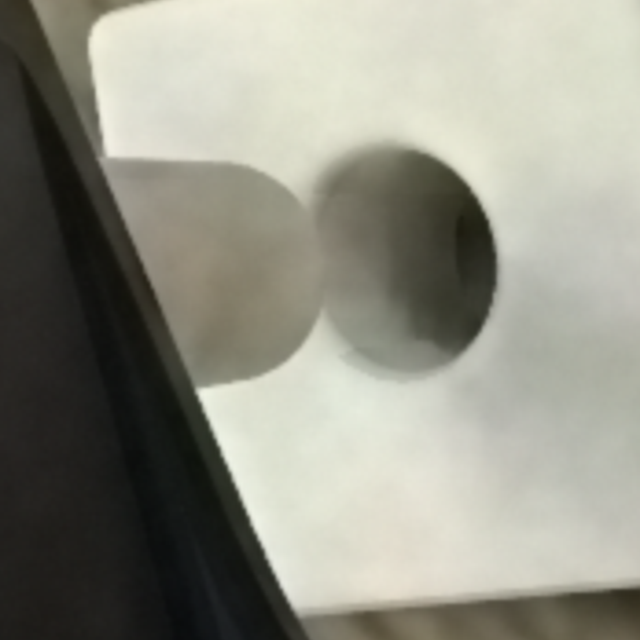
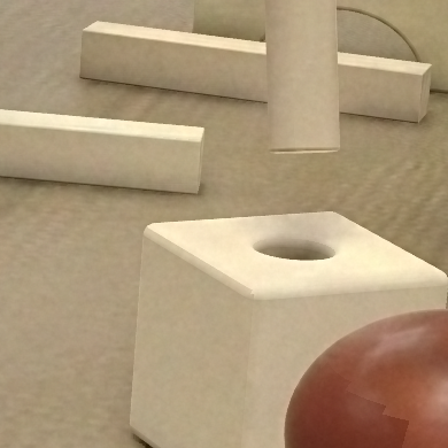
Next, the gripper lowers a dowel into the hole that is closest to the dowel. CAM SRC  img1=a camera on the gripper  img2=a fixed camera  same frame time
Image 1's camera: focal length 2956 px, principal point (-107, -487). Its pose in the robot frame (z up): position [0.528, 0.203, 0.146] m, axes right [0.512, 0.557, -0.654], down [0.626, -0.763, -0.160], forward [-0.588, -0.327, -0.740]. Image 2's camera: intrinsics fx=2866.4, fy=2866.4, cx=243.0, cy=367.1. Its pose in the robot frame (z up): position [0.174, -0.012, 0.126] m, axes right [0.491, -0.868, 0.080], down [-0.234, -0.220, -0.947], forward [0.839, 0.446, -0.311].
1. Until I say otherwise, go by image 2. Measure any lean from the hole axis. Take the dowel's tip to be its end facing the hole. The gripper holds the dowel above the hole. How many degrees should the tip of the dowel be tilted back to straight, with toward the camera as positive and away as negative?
-16°
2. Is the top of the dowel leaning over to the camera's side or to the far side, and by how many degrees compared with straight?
To the far side, 16 degrees.
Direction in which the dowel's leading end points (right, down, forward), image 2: [0.03, 1.00, 0.04]
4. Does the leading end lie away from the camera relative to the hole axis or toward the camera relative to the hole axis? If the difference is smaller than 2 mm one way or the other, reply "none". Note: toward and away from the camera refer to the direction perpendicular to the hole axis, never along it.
none
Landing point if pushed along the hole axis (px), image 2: (295, 247)
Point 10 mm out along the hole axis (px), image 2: (301, 169)
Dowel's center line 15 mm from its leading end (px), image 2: (301, 31)
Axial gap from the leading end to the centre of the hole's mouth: 0.012 m
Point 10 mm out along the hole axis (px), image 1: (262, 267)
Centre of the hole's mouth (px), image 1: (388, 260)
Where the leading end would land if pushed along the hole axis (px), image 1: (383, 262)
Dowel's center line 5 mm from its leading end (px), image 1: (186, 273)
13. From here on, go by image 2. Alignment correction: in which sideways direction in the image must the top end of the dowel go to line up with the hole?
Right
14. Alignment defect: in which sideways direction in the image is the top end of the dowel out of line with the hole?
Left
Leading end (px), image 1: (224, 270)
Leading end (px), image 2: (304, 152)
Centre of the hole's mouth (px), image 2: (294, 246)
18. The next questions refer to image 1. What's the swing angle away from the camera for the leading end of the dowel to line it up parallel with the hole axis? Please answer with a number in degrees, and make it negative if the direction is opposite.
-17
